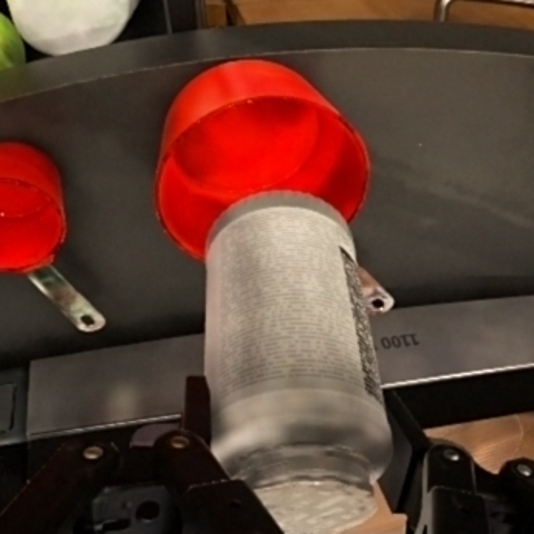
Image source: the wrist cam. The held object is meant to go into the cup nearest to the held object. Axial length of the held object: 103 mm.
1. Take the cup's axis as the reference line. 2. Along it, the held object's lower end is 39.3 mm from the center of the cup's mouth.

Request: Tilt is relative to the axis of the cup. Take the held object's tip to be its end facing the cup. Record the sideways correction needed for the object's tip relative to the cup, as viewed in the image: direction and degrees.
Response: Left, 7°
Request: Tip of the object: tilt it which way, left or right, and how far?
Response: 7° to the left
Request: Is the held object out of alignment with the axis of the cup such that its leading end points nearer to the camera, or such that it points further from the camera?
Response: further
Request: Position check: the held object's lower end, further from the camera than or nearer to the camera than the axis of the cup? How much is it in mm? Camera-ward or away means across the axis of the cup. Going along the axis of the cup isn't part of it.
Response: nearer, 8 mm
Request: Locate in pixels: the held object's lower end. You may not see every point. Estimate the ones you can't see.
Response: (278,243)
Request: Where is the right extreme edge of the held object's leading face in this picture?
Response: (347,230)
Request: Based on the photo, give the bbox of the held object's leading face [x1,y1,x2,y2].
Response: [209, 187, 347, 290]
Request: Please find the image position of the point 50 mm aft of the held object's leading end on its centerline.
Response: (289,352)
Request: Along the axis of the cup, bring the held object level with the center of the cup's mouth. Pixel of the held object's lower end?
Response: (258,179)
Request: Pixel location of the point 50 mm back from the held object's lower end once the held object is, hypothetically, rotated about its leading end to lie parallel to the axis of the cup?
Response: (310,354)
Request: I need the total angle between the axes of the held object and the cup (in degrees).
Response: 8 degrees
